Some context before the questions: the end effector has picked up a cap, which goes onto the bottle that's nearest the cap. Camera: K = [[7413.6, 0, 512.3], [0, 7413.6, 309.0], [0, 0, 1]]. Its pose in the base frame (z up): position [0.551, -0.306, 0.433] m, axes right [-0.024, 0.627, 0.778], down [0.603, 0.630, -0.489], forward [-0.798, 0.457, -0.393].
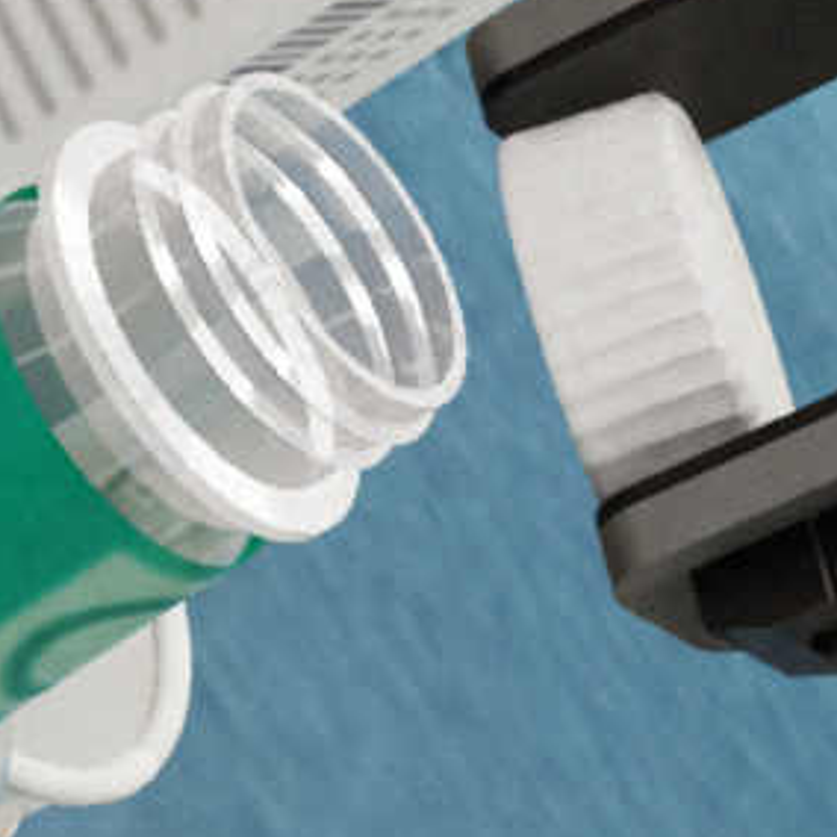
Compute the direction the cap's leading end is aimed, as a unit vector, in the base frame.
[0.11, -0.34, -0.93]
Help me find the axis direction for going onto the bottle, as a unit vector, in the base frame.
[0.00, 0.00, -1.00]
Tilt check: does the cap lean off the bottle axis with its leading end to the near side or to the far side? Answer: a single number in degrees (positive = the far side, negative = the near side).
-16
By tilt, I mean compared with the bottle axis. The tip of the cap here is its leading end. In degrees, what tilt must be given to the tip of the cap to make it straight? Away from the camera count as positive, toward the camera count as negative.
+16°
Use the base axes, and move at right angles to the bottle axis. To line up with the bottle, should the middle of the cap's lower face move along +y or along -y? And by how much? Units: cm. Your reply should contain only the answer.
-y, 1.73 cm
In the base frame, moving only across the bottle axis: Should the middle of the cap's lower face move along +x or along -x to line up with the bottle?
-x
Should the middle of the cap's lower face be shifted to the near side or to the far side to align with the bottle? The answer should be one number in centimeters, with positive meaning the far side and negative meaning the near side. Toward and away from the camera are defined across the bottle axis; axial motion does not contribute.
-0.36
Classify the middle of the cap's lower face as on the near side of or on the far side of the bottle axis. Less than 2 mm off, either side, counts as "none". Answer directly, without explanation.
Far side
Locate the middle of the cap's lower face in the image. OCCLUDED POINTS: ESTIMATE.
(574, 361)
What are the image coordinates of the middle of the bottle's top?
(345, 238)
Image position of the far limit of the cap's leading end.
(591, 329)
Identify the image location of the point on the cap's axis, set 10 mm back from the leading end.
(695, 321)
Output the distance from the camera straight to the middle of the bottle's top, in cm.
58.3 cm
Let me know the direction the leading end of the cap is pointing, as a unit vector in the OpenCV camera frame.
[-0.94, 0.31, 0.12]
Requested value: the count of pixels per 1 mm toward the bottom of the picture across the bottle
12.7
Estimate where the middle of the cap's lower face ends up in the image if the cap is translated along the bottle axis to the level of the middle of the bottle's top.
(481, 419)
